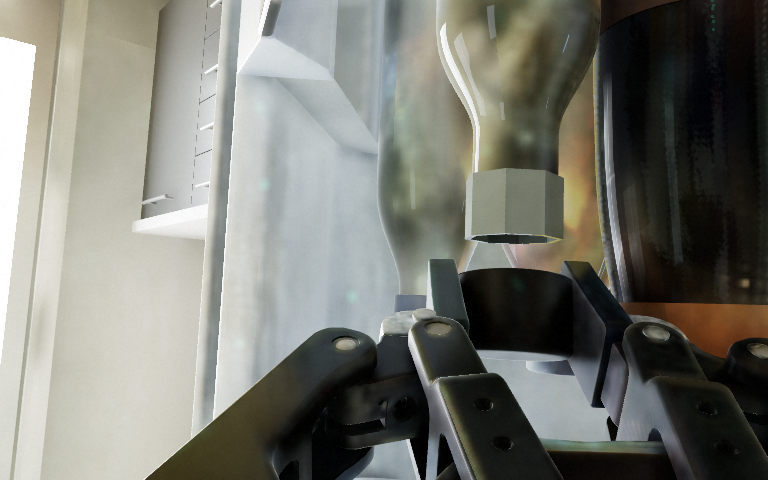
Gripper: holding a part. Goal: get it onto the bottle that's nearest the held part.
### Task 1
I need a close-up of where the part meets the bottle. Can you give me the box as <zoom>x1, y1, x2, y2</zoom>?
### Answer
<zoom>400, 200, 590, 390</zoom>
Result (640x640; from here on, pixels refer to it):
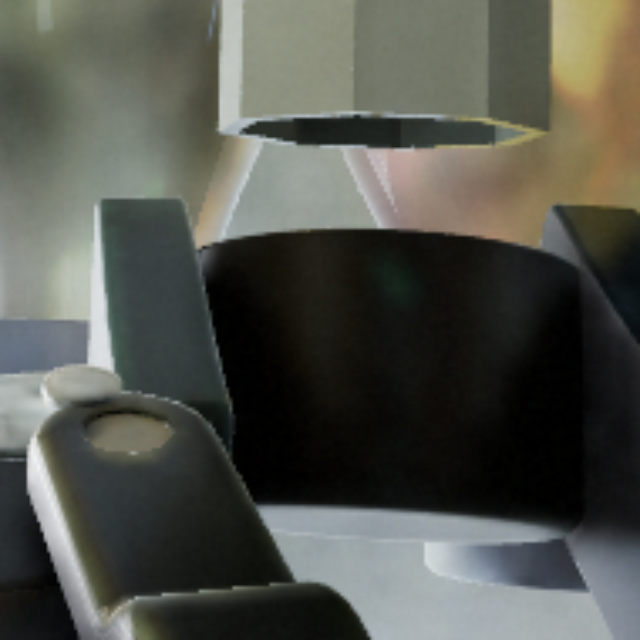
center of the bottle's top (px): (378, 134)
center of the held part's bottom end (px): (379, 268)
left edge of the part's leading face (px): (180, 262)
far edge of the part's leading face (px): (378, 302)
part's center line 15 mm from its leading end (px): (376, 460)
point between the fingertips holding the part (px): (348, 316)
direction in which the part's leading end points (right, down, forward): [0.07, -0.97, 0.24]
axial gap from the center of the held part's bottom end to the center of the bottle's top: 10.5 mm
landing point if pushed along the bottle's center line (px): (380, 134)
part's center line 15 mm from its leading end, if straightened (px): (377, 461)
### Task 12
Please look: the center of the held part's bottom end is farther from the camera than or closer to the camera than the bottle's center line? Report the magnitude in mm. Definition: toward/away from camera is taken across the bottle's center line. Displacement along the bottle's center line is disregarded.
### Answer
Hard to tell from this view: probably between 4.0 mm closer and 7.0 mm farther. I'd look again from closer, or from another side.
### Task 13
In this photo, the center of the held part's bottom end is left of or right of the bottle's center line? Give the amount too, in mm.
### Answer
0.2 mm right
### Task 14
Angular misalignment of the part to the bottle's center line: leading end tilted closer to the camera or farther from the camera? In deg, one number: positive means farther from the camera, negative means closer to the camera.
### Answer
8.6
